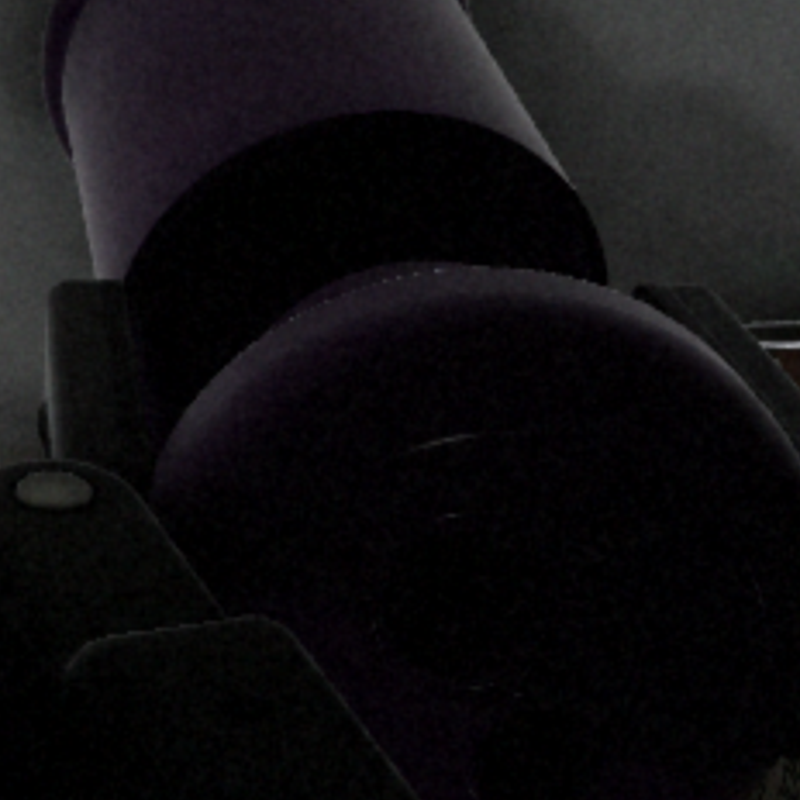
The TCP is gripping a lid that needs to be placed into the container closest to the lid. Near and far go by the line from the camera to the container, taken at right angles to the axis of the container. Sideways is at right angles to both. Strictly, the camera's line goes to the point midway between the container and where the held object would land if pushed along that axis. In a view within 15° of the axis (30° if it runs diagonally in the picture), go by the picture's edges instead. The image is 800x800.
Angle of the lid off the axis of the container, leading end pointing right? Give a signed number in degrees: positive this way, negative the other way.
1
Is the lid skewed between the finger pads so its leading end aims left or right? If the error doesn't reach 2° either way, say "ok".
ok
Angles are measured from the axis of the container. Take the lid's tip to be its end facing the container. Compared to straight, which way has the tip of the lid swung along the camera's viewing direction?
Away from the camera
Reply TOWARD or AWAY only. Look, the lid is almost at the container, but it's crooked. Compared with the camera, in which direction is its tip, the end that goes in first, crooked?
AWAY
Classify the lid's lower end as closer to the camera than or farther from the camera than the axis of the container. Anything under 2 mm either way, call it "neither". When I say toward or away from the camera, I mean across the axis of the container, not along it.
neither
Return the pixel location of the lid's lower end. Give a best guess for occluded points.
(414, 430)
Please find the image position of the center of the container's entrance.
(361, 331)
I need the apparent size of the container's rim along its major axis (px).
469 px
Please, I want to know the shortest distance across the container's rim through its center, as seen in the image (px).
376 px
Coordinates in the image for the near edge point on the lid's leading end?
(353, 273)
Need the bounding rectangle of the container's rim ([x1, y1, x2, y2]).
[130, 129, 591, 512]
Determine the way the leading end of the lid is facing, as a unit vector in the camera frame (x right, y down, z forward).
[0.02, -0.34, 0.94]
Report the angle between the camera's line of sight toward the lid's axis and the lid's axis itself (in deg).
32°
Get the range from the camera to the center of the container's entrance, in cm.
17.4 cm
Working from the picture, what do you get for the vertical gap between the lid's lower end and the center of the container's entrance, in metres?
0.016 m
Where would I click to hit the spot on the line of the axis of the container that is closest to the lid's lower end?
(407, 449)
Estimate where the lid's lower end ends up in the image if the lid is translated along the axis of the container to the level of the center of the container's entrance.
(367, 312)
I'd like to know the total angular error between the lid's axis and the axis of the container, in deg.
8°
